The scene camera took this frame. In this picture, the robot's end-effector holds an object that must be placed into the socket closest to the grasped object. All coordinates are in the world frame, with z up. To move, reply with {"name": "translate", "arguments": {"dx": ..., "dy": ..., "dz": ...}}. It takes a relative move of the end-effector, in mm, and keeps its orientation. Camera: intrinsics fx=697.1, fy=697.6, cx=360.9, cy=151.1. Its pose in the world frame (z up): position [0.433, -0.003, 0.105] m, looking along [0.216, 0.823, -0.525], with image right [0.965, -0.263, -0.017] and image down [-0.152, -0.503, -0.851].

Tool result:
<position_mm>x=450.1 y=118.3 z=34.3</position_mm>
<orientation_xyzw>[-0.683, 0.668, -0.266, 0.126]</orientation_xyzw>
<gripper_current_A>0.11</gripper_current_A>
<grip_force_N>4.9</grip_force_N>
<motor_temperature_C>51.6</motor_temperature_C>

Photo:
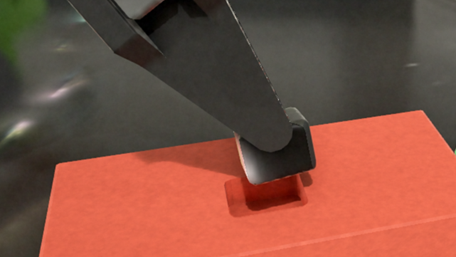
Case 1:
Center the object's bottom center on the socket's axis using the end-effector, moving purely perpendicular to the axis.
{"name": "translate", "arguments": {"dx": -3.4, "dy": 0.6, "dz": 0.0}}
